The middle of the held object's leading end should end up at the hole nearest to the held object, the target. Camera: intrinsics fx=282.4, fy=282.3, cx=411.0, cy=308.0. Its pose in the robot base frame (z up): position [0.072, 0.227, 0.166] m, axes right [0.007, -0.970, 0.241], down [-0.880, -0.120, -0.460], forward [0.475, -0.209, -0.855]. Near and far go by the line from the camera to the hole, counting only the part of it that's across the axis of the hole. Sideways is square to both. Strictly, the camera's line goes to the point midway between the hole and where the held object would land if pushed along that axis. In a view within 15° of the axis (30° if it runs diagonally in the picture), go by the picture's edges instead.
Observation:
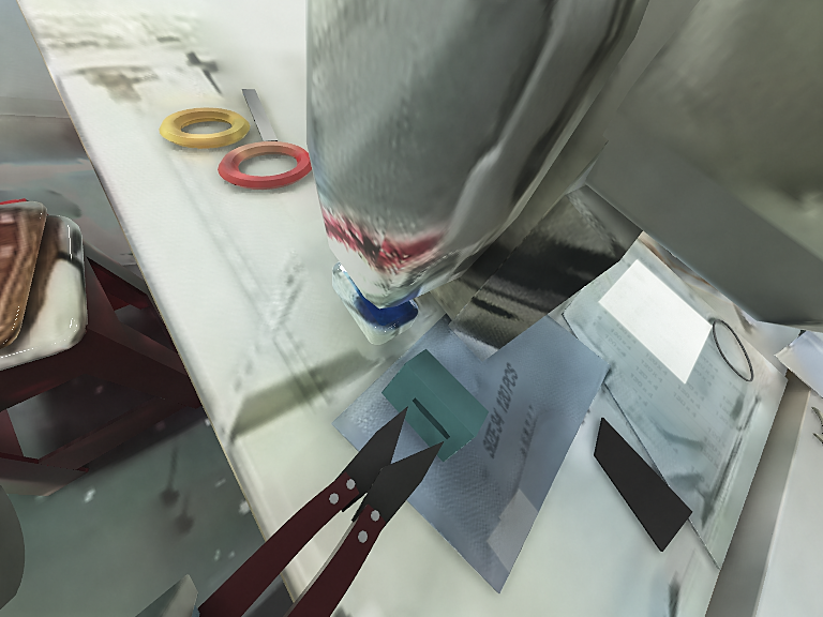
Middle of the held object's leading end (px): [425, 423]
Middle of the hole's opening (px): [430, 418]
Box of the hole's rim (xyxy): [412, 398, 450, 439]
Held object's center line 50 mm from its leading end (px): [347, 516]
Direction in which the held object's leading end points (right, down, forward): [0.54, -0.27, 0.80]
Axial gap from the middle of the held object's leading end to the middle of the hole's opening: 12.9 mm
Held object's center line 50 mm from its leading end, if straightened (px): [351, 510]
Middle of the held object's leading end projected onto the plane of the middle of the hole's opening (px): [436, 409]
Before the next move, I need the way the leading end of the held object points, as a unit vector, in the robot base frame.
[0.62, -0.66, -0.43]
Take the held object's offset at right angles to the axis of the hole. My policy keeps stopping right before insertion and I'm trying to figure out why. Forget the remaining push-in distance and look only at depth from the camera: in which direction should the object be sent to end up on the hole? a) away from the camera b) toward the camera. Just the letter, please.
a
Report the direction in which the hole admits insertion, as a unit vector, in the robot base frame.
[0.58, -0.64, -0.51]
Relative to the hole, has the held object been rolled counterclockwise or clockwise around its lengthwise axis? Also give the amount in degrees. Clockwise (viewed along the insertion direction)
Counterclockwise, 5°
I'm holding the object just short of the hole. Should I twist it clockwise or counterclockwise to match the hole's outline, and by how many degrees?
Clockwise, 5 degrees.
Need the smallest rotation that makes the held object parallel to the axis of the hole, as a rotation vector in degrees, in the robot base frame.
[4, 4, -1]
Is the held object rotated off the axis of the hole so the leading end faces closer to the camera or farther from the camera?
Closer
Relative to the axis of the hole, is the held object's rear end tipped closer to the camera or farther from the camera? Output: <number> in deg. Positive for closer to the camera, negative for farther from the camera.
-5
